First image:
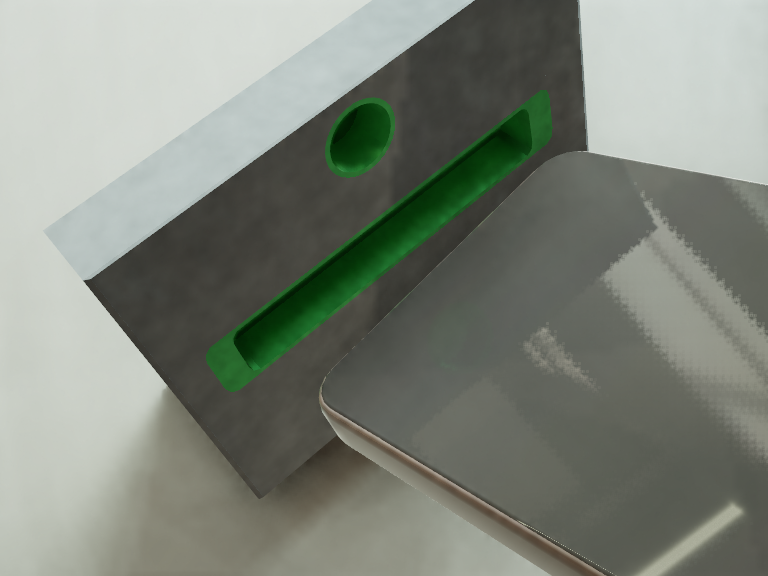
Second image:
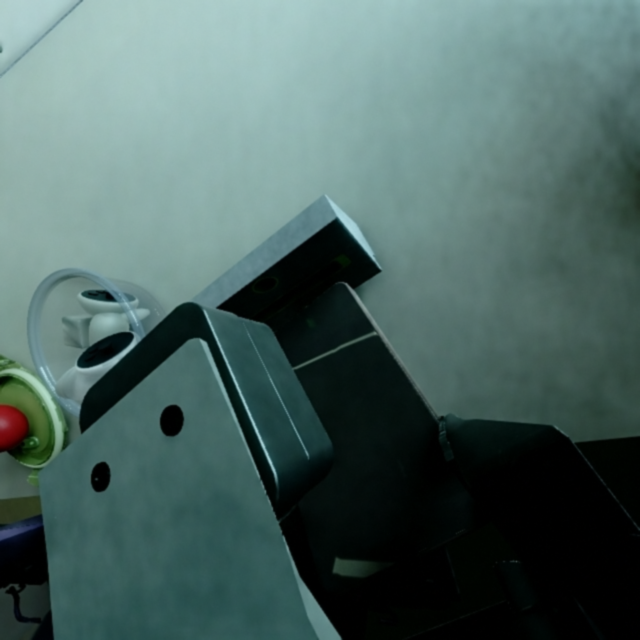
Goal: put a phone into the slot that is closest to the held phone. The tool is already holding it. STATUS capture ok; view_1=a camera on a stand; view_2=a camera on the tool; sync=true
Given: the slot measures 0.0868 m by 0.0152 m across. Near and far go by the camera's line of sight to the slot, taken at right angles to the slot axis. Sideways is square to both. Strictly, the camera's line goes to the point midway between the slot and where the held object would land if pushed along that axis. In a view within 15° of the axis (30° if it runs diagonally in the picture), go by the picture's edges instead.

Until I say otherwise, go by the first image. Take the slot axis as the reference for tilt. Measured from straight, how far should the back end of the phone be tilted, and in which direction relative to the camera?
13.0°, away from the camera
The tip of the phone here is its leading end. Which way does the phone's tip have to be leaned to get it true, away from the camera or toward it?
Toward
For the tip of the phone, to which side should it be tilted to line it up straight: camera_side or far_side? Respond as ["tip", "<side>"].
["tip", "camera_side"]
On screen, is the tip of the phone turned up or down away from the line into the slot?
down
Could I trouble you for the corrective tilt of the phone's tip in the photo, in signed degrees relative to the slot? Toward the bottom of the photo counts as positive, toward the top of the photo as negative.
-13.4°
